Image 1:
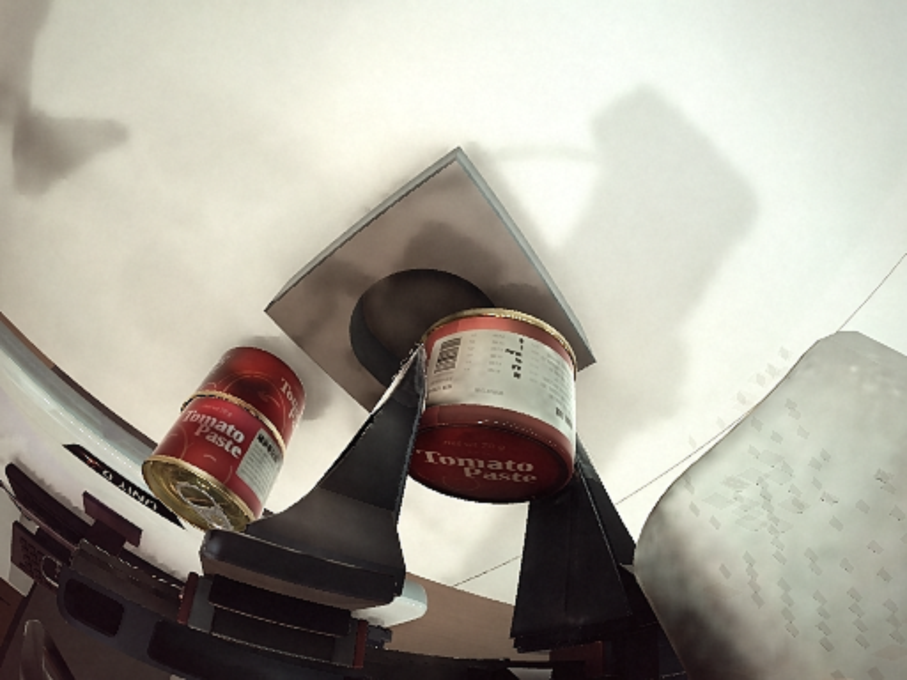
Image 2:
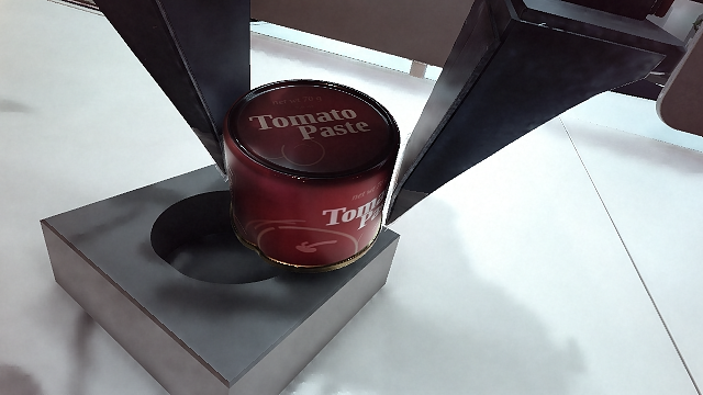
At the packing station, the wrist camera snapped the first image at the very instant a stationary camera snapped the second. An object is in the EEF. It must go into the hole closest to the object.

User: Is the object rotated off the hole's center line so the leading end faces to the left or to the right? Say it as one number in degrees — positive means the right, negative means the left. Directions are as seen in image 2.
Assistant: 5
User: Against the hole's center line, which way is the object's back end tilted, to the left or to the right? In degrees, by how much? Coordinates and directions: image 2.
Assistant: Left, 5°
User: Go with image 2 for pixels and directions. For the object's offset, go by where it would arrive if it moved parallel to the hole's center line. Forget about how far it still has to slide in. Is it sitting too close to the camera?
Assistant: No
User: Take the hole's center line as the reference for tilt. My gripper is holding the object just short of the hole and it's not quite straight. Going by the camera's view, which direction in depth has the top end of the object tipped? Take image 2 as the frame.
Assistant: Toward the camera
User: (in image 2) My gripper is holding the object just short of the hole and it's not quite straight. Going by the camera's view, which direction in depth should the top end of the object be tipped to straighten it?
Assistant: Away from the camera
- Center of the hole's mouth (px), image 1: (425, 340)
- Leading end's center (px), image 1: (495, 367)
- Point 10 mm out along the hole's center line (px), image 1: (422, 357)
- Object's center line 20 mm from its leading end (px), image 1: (488, 416)
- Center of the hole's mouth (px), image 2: (236, 229)
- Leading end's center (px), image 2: (308, 210)
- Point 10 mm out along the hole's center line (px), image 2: (237, 206)
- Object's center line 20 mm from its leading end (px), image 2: (311, 169)
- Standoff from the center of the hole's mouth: 9.8 mm
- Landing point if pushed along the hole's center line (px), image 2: (304, 232)
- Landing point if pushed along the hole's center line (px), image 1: (494, 351)
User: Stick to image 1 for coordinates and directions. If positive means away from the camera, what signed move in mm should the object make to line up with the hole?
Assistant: -3.3 mm
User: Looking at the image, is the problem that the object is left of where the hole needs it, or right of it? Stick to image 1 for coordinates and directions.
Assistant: It's right of it.
